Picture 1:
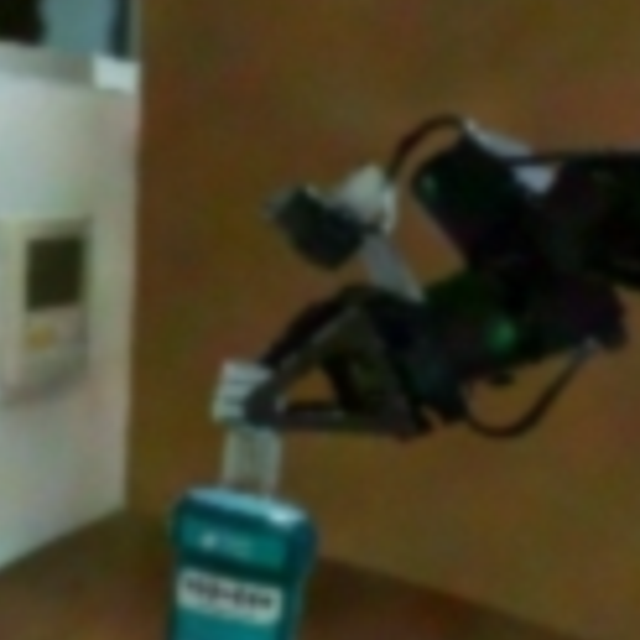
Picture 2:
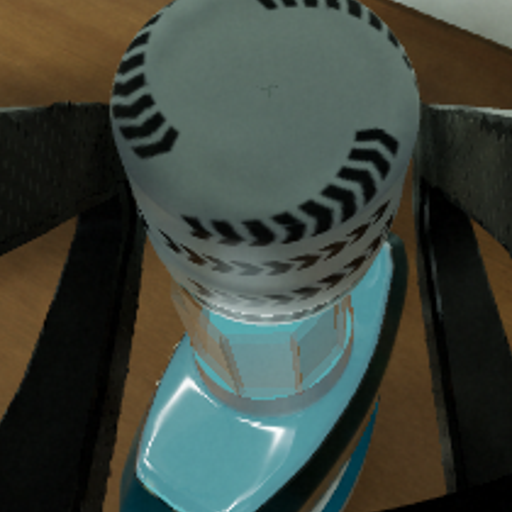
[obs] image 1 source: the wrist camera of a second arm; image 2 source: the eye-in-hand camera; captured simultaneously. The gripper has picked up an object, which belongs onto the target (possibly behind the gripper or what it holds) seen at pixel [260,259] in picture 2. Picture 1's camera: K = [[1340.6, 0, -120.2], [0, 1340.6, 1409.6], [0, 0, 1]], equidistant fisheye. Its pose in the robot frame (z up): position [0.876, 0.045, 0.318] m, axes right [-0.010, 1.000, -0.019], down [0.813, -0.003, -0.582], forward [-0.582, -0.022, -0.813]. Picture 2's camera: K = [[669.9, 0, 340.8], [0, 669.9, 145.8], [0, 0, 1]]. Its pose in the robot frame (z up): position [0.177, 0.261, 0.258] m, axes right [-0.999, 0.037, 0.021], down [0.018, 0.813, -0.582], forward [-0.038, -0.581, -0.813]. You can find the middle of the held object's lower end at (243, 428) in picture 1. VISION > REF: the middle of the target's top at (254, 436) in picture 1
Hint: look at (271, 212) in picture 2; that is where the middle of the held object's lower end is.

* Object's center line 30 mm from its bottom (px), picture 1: (257, 374)
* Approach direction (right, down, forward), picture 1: [0.02, 0.58, 0.81]
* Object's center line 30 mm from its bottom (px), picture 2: (268, 106)
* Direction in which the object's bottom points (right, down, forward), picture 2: [-0.08, 0.45, 0.89]
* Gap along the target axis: 3.6 mm
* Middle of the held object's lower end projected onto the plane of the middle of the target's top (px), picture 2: (272, 224)
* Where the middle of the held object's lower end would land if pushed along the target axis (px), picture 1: (243, 434)
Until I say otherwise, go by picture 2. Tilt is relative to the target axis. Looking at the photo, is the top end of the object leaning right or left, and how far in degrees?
Right, 1.9°
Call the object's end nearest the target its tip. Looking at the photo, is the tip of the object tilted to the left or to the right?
To the left.
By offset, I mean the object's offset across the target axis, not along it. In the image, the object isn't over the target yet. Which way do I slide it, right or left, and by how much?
Left, 2.5 mm
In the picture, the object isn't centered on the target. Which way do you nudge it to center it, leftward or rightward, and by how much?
Leftward, 2.5 mm
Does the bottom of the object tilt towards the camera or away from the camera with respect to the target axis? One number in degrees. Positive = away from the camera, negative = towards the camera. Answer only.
+9.0
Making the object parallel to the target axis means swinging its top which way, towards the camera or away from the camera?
Away
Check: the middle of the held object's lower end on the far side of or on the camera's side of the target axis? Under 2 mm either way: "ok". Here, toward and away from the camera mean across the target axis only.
Far side
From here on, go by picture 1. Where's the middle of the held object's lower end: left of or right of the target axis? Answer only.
Left
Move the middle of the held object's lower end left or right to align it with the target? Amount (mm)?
Right, 5.8 mm
